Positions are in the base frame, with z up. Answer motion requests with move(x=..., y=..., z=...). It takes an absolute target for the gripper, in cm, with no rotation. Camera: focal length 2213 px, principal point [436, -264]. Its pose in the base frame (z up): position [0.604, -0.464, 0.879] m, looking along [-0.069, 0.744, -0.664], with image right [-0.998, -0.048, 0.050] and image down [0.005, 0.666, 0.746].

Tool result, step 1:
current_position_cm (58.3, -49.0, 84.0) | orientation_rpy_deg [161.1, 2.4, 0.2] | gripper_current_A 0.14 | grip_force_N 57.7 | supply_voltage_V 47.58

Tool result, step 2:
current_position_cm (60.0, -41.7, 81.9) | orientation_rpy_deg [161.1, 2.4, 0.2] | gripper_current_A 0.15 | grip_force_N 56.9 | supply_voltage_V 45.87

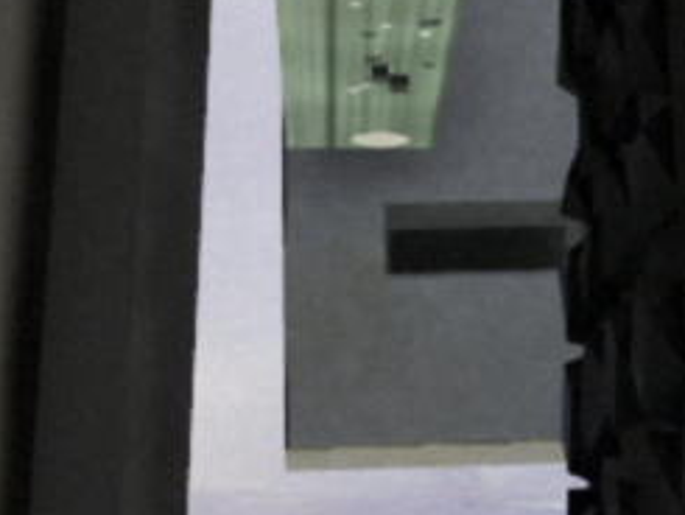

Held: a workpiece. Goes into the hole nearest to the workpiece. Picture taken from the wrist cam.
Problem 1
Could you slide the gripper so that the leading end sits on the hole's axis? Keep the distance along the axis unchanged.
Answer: move(x=58.9, y=-41.5, z=82.5)
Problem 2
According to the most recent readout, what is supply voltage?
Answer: 45.87 V
